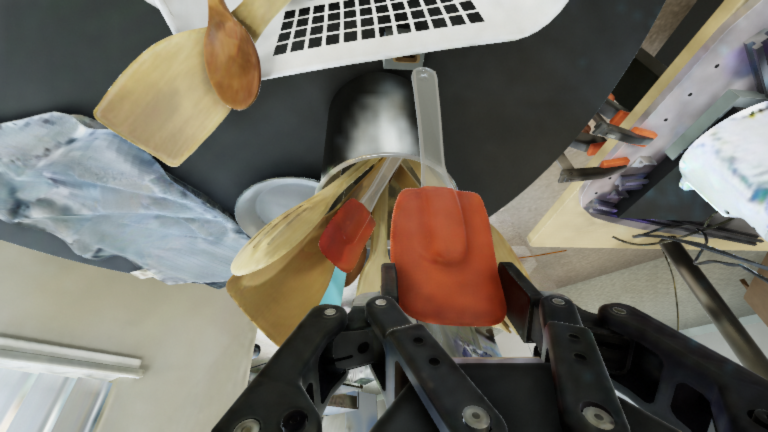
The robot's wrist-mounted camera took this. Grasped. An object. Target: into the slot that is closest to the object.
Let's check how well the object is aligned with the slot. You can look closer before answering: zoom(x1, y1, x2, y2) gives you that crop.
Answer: zoom(380, 30, 480, 130)
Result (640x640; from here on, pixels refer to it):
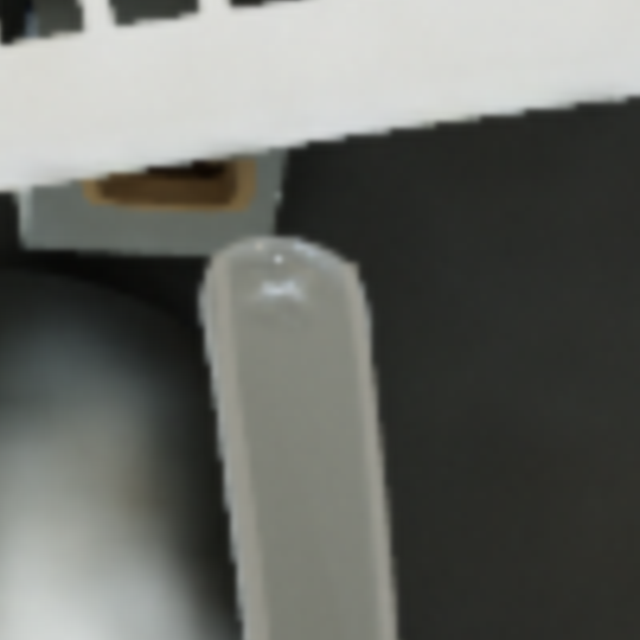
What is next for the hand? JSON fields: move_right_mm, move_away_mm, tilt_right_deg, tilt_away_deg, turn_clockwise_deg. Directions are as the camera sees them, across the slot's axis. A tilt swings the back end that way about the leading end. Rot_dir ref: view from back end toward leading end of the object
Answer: {"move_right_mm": -13.2, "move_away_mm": 1.7, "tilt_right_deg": 4, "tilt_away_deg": 3, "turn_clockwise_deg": 2}
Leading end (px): [275, 250]
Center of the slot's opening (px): [168, 182]
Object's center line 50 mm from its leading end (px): [297, 422]
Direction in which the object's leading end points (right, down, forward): [0.02, -0.76, 0.64]
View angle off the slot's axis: 26°
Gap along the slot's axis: 35.5 mm
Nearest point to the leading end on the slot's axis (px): [194, 290]
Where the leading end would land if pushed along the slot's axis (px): [244, 143]
